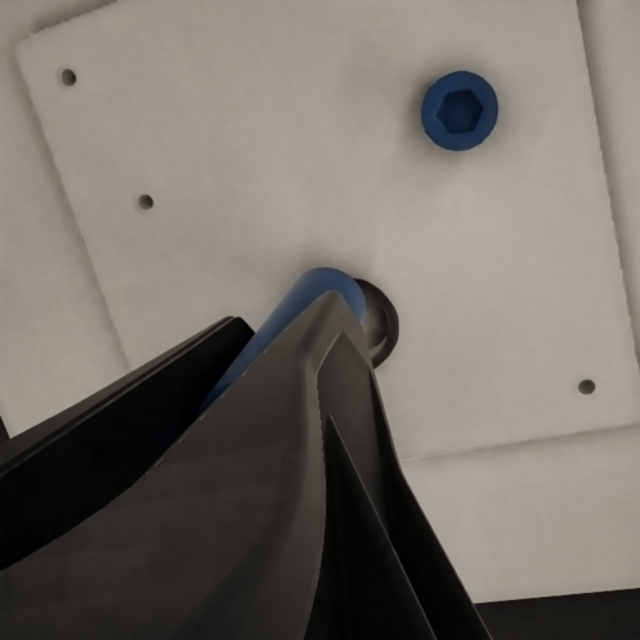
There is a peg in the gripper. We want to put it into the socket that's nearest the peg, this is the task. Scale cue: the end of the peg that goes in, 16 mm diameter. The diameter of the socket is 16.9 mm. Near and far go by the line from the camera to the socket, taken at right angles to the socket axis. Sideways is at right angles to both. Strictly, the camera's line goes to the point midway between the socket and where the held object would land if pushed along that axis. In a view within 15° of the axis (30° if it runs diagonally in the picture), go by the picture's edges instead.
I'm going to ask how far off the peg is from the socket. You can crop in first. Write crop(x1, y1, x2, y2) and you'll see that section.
crop(210, 180, 460, 430)
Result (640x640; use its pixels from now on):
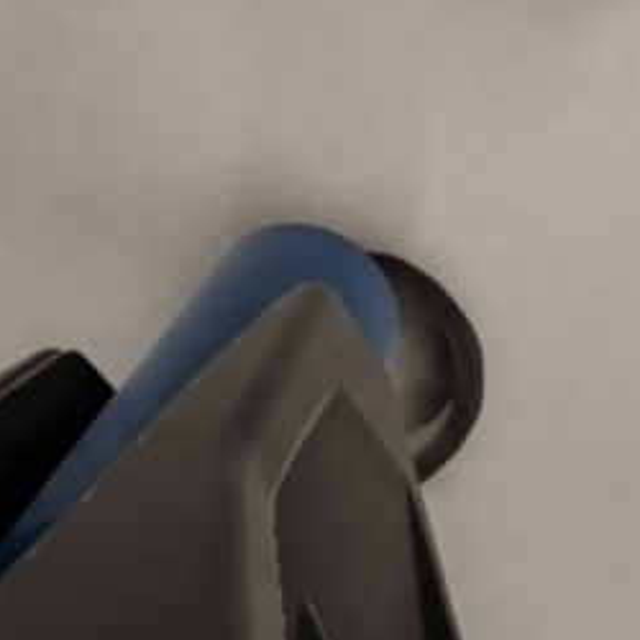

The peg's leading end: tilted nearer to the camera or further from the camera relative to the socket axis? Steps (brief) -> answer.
If it were straight, the peg would be seen about 18° from end-on
It's seen about 24° from end-on
Its rear end leans 24 - 18 = 6° further from the camera, so its leading end points nearer to the camera
=> nearer

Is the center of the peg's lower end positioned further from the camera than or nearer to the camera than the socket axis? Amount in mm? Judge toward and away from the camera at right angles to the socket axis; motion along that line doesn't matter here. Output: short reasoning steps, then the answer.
Leading end at [300, 317], socket at [356, 376]
Gap along the axis ≈ 9.2 mm
Pushed straight in, it lands at [320, 289]
Its miss has a component of 55.6 px nearer to the camera
Scale that way ≈ 11.18 px/mm
Offset = 55.6 / 11.18 = 5.0 mm
=> 5.0 mm nearer

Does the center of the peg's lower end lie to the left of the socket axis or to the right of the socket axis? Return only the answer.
left

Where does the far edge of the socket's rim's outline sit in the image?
[307, 455]

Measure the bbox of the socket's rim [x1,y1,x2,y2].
[258, 278, 455, 470]

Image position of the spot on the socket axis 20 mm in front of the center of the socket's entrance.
[315, 455]

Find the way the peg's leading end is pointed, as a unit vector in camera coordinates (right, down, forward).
[0.22, -0.37, 0.90]

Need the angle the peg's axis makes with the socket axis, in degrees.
6
